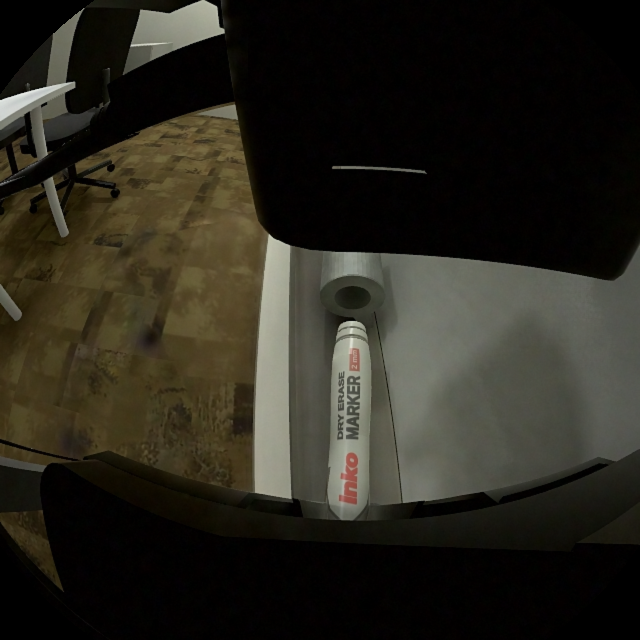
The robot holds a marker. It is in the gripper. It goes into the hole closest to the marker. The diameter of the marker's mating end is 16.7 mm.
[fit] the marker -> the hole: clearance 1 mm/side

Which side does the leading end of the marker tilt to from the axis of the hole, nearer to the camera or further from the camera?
Further
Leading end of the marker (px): (351, 329)
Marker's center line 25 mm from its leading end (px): (351, 376)
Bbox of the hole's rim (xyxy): [334, 286, 370, 309]
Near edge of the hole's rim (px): (352, 286)
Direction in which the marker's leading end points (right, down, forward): [0.07, -0.77, 0.63]
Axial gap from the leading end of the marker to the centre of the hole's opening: 19.5 mm
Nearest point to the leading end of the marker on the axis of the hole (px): (352, 330)
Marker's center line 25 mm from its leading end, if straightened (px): (351, 378)
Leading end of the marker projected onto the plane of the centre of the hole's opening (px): (351, 297)
